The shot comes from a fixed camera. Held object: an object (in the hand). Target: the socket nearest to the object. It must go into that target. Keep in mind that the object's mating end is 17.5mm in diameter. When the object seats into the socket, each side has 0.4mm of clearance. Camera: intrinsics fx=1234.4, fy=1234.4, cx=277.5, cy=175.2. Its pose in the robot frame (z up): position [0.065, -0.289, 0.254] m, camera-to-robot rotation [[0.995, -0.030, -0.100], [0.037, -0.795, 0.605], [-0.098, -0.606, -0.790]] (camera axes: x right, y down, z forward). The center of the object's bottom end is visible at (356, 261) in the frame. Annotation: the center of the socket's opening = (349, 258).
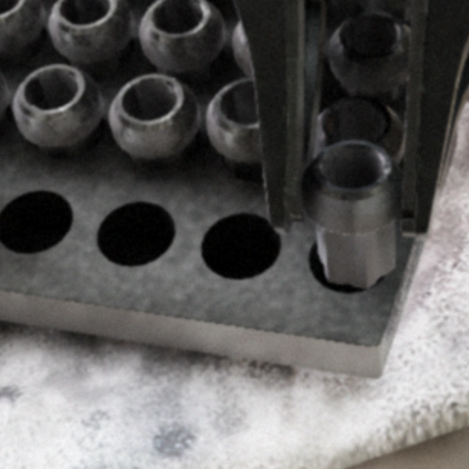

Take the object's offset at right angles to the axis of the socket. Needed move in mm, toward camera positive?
-5 mm

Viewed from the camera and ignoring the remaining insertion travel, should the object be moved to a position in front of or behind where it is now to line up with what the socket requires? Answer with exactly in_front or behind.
behind

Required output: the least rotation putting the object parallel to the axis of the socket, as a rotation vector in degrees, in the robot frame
[10, -1, 0]

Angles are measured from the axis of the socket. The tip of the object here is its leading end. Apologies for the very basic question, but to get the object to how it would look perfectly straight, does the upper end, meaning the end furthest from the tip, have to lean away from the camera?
No

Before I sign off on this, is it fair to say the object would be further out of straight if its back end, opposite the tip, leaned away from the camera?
Yes

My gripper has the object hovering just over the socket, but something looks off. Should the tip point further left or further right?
Further right.

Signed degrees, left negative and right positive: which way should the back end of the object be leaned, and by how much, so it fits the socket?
-1.6°

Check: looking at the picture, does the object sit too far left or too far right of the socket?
Too far right

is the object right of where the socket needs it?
yes

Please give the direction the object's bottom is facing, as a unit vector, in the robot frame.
[-0.02, -0.17, -0.98]

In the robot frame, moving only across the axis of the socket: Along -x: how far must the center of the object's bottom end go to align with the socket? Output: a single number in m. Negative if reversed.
0.002

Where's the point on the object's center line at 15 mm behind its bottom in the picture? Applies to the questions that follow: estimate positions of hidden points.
(354, 212)

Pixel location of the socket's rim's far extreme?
(346, 225)

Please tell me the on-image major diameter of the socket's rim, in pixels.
82 px

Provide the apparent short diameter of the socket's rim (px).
68 px

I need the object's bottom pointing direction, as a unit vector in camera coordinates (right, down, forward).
[0.07, 0.74, 0.67]

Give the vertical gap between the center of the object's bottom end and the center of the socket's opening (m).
0.006 m

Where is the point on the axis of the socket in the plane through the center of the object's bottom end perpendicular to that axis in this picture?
(348, 242)

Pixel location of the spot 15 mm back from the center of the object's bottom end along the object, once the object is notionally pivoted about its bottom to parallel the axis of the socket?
(353, 222)

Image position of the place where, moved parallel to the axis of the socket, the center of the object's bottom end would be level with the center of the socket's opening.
(358, 277)
